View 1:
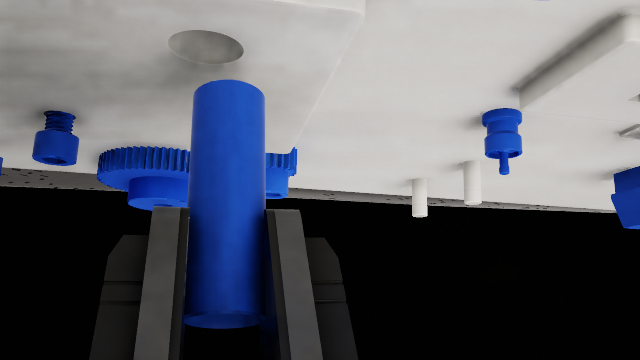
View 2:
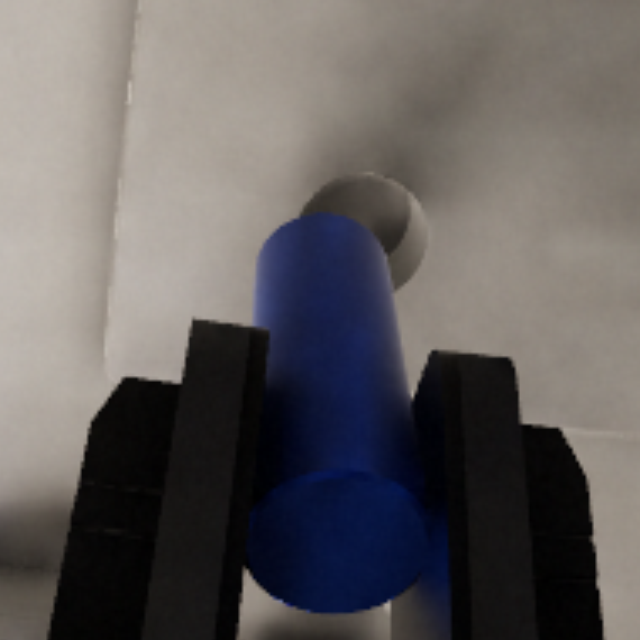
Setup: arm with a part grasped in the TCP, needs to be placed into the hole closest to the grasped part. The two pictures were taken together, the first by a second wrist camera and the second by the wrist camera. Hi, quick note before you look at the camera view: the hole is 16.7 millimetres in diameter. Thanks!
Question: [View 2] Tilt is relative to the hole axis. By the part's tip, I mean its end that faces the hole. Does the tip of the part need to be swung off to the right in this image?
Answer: No.

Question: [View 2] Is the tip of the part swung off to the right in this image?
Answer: Yes.

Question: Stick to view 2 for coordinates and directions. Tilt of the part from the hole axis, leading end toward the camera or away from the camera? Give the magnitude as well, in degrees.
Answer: 9° toward
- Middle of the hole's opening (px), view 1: [205, 48]
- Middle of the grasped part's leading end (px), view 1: [229, 97]
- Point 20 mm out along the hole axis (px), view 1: [199, 132]
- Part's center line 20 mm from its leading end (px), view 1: [227, 180]
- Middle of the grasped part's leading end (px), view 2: [321, 272]
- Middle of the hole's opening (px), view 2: [362, 238]
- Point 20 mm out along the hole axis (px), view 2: [383, 285]
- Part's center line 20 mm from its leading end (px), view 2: [326, 362]
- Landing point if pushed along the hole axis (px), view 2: [314, 245]
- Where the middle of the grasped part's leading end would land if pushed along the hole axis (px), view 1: [232, 48]

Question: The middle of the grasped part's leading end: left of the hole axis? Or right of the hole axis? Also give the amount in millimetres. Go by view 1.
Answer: 6.0 mm right
